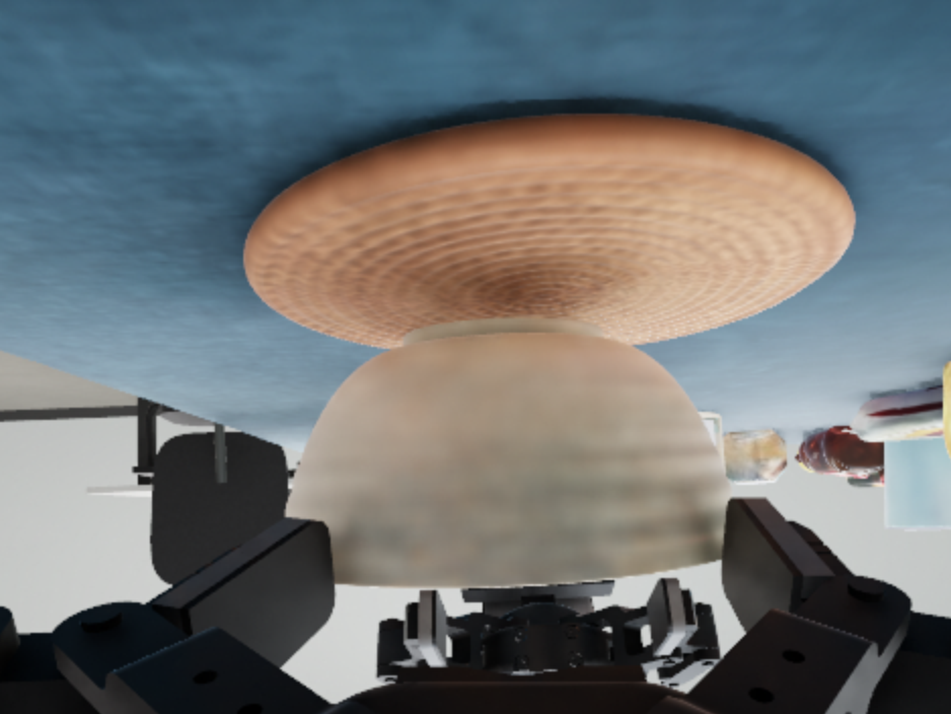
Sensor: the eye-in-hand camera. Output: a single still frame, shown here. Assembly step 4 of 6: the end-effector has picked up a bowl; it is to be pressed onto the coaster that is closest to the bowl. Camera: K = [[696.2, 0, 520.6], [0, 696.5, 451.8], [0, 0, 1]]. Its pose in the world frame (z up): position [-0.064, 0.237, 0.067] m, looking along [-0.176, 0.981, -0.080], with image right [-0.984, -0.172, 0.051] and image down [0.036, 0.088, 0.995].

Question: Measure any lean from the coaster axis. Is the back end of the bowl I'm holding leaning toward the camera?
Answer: No.
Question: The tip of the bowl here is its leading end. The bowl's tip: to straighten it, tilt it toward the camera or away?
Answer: Away, by 5°.
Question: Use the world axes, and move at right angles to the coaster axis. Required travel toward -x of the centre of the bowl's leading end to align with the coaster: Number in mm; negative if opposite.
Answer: 13
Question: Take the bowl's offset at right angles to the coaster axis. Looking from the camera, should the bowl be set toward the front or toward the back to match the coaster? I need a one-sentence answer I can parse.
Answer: It should be set toward the back.
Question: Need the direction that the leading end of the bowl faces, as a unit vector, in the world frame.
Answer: [0.01, -0.08, -1.00]
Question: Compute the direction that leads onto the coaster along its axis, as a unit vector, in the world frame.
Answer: [0.00, 0.00, -1.00]
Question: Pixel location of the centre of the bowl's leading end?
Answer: (503, 335)
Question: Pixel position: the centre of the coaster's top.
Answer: (545, 296)
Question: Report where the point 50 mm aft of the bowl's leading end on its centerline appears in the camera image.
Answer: (512, 520)
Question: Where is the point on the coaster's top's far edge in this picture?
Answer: (542, 356)
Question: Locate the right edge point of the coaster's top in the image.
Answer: (824, 280)
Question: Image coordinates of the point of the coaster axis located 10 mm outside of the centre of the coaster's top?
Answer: (547, 331)
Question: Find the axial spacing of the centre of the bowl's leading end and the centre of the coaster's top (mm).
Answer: 12 mm
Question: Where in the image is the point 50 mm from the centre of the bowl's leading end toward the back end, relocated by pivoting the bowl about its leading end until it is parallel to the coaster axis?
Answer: (512, 521)
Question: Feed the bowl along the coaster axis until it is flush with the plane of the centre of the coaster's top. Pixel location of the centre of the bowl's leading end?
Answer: (501, 293)
